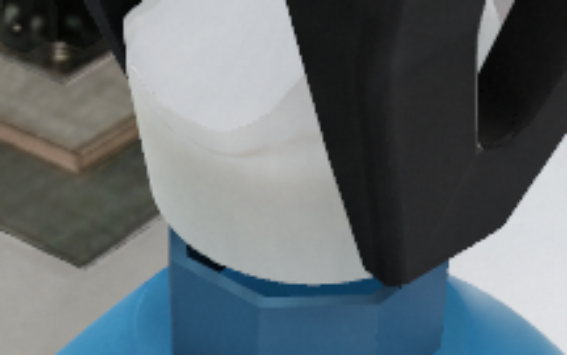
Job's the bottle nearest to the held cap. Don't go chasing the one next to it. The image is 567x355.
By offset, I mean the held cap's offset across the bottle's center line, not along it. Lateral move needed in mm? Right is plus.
-1 mm
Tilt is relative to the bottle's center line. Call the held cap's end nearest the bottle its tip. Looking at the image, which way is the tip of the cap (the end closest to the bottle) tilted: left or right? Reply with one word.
right
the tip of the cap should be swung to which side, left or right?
left
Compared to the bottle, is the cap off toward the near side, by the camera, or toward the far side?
Toward the far side, 5 mm.
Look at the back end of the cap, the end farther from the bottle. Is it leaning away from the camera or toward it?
Toward it
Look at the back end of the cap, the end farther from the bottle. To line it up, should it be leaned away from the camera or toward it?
Away
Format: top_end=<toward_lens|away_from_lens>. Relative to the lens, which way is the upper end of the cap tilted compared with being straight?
top_end=toward_lens
